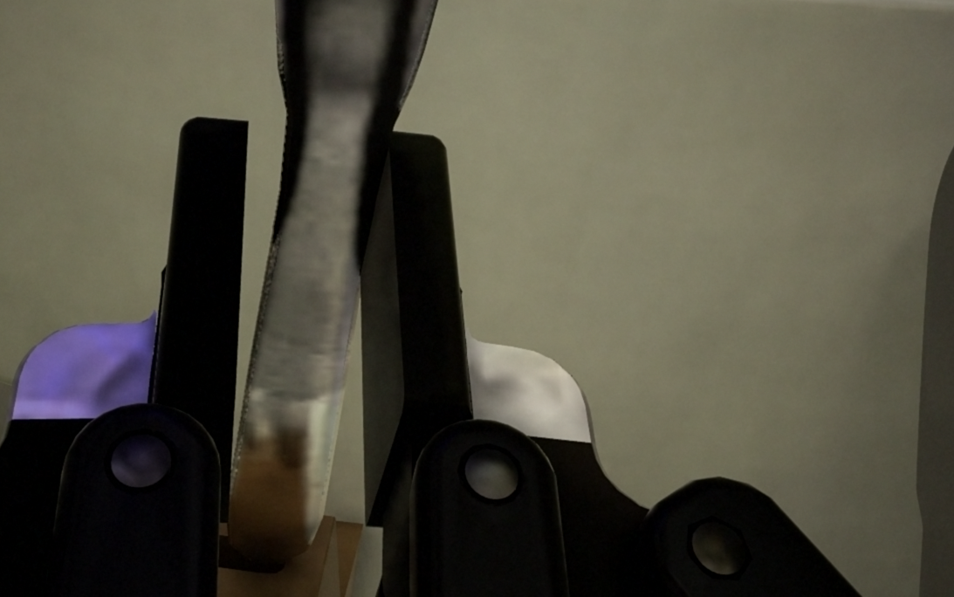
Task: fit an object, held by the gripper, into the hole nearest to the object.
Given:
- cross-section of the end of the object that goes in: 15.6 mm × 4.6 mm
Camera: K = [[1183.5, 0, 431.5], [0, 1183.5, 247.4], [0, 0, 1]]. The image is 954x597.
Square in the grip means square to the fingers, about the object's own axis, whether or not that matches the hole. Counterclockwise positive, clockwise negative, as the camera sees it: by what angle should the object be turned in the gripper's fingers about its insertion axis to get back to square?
2°
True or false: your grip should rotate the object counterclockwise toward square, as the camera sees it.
True
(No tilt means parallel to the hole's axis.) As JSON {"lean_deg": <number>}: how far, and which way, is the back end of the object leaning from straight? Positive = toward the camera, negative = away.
{"lean_deg": 9}
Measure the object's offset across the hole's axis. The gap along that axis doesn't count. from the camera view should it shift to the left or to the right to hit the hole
to the left
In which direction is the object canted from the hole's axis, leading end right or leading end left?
Left
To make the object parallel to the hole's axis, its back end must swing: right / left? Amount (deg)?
Left, 7°
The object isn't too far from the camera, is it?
No, it isn't.
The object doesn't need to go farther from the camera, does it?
Yes, it does.
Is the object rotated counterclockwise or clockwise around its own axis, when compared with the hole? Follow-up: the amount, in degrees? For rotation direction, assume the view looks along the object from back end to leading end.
Counterclockwise, 8°
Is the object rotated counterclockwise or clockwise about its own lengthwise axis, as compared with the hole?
Counterclockwise
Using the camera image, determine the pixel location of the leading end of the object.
[266, 555]
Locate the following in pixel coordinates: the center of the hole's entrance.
[238, 553]
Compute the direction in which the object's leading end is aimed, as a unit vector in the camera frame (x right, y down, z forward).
[-0.17, 0.61, 0.77]
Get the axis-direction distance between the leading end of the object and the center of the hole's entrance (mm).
1.1 mm
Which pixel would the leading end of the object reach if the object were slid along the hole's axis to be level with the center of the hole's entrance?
[267, 558]
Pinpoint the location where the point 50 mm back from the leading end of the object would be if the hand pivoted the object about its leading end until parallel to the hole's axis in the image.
[241, 374]
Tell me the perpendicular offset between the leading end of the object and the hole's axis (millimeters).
5.4 mm
